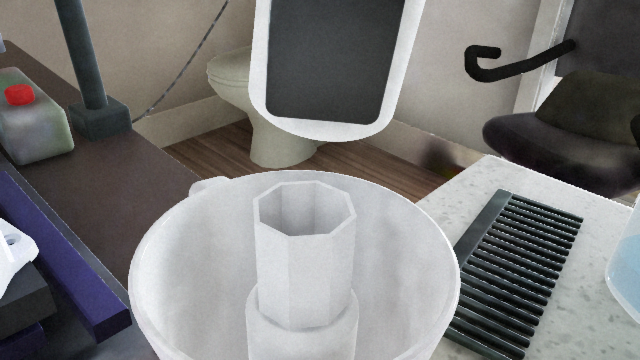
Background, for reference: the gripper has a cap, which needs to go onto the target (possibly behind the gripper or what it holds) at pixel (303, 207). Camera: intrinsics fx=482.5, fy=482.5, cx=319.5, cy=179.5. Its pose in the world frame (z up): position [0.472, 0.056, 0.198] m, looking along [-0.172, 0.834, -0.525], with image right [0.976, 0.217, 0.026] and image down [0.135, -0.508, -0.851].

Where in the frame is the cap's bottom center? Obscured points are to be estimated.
(320, 103)
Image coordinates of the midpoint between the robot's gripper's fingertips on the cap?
(317, 71)
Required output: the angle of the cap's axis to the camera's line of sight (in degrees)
60
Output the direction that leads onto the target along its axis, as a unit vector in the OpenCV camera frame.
[-0.03, 0.85, 0.52]
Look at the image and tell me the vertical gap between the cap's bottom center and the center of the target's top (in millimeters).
30
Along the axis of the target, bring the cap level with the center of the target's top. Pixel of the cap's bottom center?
(317, 208)
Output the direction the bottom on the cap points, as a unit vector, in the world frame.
[-0.15, 0.10, -0.98]
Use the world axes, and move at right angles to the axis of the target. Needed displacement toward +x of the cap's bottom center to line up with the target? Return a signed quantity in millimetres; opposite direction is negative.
-4
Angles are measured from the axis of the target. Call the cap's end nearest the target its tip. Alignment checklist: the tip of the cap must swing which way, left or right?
right
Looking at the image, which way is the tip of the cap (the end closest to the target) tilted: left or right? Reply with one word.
left
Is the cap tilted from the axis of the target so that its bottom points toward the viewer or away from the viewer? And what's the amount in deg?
7 degrees away
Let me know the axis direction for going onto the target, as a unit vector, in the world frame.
[0.00, 0.00, -1.00]
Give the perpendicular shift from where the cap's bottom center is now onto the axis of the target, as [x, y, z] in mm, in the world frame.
[-3.9, -0.5, 0.0]
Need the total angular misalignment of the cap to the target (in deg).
10
